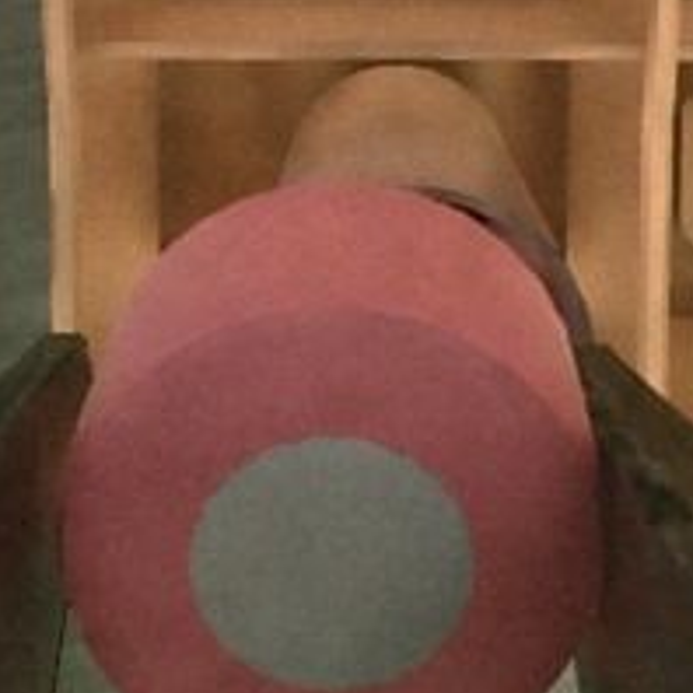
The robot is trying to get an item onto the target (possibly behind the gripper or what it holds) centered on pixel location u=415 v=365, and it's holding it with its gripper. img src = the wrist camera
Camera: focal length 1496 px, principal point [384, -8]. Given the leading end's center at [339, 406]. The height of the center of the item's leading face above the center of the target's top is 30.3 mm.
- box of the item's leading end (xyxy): [102, 183, 576, 615]
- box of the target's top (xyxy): [234, 187, 596, 540]
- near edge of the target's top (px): [411, 183]
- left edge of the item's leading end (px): [101, 411]

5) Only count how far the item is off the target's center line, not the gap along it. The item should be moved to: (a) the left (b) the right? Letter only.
b

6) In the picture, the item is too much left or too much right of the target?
Too much left

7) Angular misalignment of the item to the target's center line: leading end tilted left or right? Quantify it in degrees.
0°

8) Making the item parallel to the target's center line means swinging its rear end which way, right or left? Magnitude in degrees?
0°

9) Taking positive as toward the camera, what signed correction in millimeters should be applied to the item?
-6.1 mm

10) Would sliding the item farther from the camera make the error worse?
No

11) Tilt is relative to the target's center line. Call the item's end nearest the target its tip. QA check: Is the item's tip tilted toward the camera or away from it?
The tip is tilted 9° toward the camera.

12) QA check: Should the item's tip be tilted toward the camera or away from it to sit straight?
The tip should be tilted 9° away from the camera.
